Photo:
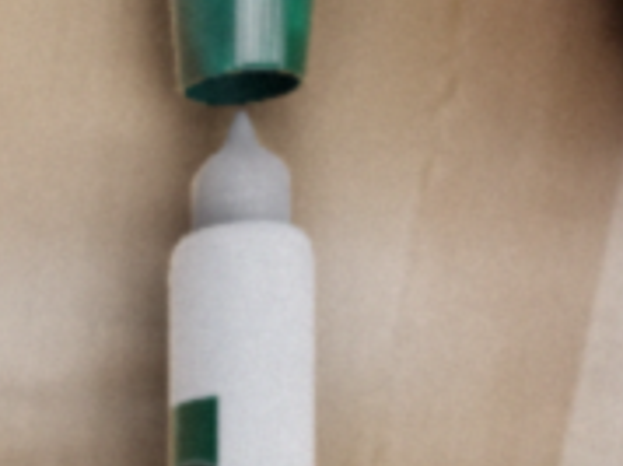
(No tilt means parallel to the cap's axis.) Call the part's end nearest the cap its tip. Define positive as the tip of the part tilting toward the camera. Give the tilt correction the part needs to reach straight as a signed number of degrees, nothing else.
8
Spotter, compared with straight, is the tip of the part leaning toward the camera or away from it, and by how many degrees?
Away from the camera, 8°
